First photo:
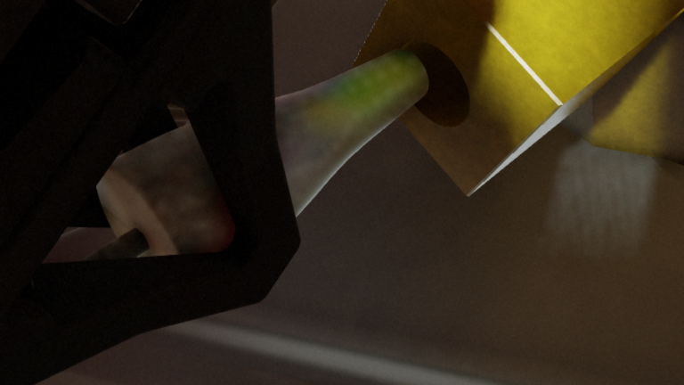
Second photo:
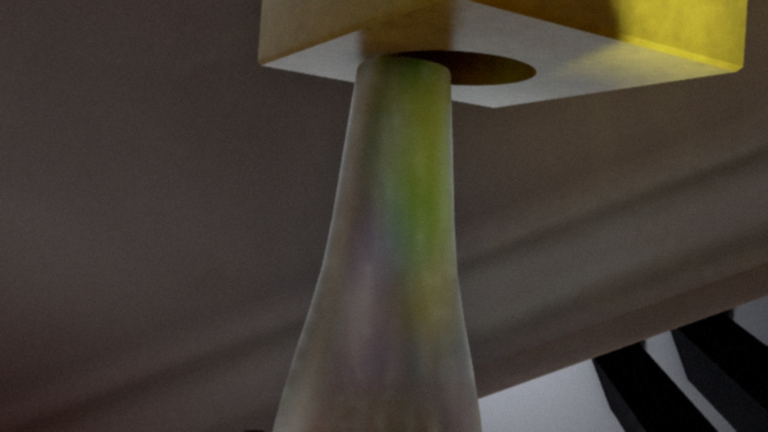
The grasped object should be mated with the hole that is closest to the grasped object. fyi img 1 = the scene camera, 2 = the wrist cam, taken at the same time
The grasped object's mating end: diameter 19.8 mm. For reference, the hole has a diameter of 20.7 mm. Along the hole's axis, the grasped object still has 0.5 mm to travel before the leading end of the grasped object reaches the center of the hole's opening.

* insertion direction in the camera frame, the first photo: [0.72, -0.53, 0.44]
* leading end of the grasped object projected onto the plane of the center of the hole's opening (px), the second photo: [404, 65]
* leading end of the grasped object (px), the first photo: [409, 73]
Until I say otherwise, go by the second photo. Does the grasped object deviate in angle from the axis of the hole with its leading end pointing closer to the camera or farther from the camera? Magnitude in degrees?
3 degrees farther
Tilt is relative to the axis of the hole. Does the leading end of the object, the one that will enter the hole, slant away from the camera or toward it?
away
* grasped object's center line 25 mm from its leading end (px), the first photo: [324, 125]
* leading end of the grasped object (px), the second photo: [404, 68]
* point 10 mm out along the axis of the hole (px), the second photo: [448, 147]
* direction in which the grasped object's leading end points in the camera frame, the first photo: [0.73, -0.49, 0.48]
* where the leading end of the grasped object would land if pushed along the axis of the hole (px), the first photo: [410, 72]
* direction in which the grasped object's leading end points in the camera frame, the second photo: [0.07, -0.99, 0.07]
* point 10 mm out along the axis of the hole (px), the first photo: [400, 107]
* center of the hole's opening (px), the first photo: [432, 84]
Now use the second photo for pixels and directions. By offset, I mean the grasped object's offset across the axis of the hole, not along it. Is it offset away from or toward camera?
Toward
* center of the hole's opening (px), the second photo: [453, 69]
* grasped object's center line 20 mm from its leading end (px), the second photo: [393, 225]
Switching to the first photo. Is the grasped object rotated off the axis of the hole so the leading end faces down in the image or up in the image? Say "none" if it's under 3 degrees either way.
none
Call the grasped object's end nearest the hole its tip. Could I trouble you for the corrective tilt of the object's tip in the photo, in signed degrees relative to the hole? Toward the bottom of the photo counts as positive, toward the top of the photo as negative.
-2°
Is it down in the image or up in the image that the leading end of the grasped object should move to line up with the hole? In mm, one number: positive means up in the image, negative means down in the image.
-5
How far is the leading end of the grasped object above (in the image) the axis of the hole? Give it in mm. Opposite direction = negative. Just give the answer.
5
